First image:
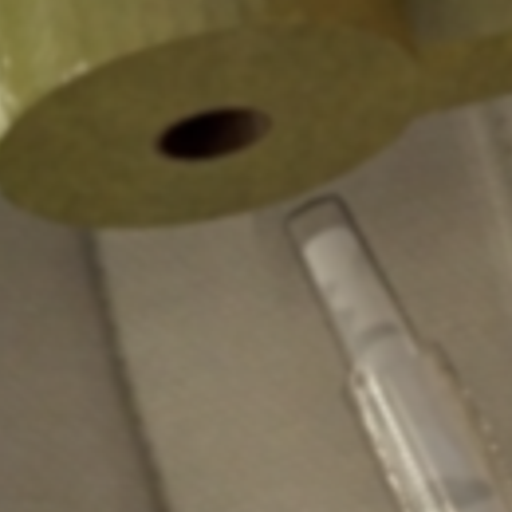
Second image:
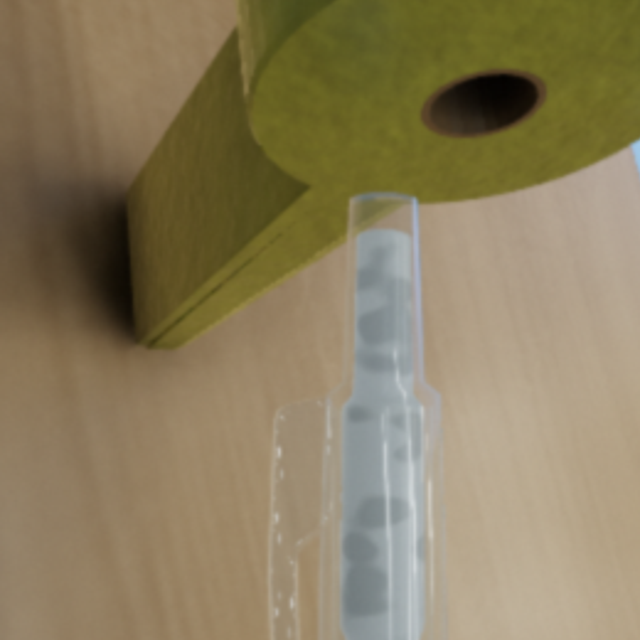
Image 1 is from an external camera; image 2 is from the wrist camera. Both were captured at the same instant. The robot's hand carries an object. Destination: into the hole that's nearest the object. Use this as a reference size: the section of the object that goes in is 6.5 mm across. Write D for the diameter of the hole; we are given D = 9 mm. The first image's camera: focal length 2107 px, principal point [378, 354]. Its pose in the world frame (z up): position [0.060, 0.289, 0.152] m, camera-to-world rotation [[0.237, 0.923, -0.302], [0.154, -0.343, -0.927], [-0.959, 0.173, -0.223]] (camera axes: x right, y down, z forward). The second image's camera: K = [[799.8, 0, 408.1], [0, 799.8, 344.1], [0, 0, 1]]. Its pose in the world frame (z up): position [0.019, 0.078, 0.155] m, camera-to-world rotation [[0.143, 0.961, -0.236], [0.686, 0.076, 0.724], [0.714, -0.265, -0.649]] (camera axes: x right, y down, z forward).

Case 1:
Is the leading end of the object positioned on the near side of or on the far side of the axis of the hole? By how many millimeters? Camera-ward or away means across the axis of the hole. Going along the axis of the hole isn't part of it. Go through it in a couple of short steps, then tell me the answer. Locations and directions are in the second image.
The second image: leading end at [383, 198], hole at [483, 106]
The first image: leading end at [310, 209], hole at [211, 135]
Let g be the gap along the axis, d the offset away from the second image's camera, and s the offset to the right in the second image
s ≈ -9.2 mm
In the second image it looks 5.3 mm out along the axis: 0.87 g + 0.48 d + 0.04 s = 5.3
In the first image it looks 8.1 mm out along the axis: 0.91 g - 0.28 d - 0.31 s = 8.1
Solving: g = 6.0 mm, d = 0.9 mm
Final answer: 0.9 mm to the far side
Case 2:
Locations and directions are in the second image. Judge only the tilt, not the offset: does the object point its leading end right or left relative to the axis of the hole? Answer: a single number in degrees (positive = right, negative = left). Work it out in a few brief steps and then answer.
Leading end at [383, 198]
30 mm back along its center line: [383, 573]
If it were straight, that would be at [439, 577]
The difference has a component of 60.7 px left
At about 13.17 px/mm, that's 60.7 / 13.17 = 4.6 mm
Its rear end leans asin(4.6 / 30) = 9° that way, so its leading end points right
Final answer: 9
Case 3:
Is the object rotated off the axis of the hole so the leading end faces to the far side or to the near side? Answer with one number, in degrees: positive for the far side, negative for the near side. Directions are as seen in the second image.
-8
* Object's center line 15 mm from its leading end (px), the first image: [385, 359]
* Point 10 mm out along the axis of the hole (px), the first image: [237, 242]
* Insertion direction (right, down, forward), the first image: [-0.24, -0.92, 0.30]
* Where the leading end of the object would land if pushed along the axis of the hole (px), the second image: [373, 131]
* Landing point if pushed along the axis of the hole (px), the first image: [294, 146]
